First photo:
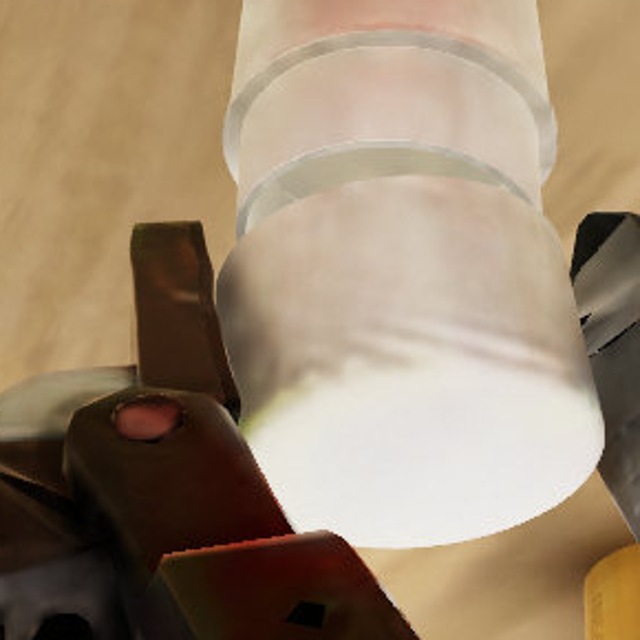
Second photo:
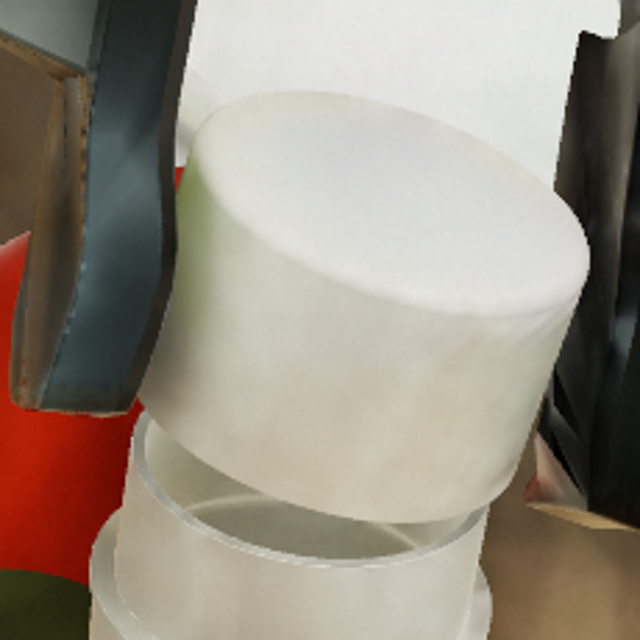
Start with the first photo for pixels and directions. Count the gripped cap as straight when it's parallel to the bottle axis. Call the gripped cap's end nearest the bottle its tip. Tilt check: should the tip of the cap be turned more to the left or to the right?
right
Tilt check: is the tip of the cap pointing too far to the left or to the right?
left
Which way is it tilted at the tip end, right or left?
left
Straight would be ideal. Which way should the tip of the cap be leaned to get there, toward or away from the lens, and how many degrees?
Away from the lens, 2°
